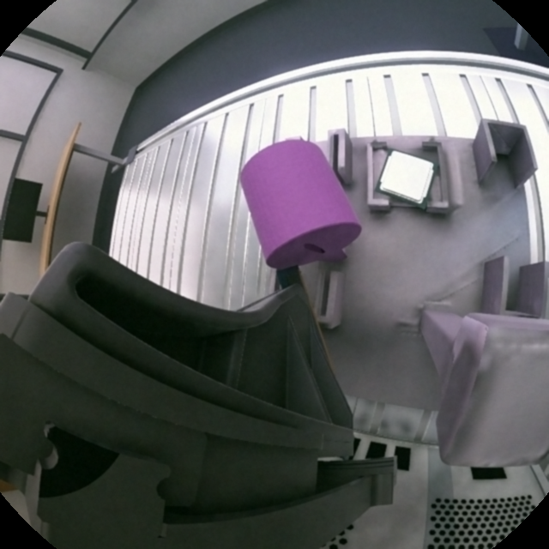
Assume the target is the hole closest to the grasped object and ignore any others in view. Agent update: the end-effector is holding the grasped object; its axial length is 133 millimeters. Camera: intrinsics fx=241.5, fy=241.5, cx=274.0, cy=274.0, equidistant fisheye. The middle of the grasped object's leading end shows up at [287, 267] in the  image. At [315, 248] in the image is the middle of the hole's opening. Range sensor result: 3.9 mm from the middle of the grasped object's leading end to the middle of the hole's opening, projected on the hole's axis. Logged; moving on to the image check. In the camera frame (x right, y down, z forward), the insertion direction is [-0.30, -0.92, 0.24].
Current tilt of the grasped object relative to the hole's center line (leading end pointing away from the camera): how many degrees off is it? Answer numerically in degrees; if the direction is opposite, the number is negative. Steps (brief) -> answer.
If it were straight, the grasped object would be seen about 76° from end-on
It's seen about 89° from end-on
Its rear end leans 89 - 76 = 13° farther from the camera, so its leading end points closer to the camera
Answer: -13

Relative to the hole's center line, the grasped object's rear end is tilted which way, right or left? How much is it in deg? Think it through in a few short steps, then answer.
Leading end at [287, 267]
10 mm back along its center line: [293, 284]
If it were straight, that would be at [293, 284]
The difference has a component of 0.0 px left
At about 1.83 px/mm, that's 0.0 / 1.83 = 0.0 mm
Its rear end leans asin(0.0 / 10) = 0° that way
Answer: 0°
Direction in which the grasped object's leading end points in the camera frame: [-0.34, -0.94, 0.02]
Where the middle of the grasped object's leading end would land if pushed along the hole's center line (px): [285, 261]
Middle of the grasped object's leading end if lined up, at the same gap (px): [317, 255]
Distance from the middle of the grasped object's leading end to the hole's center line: 17.8 mm
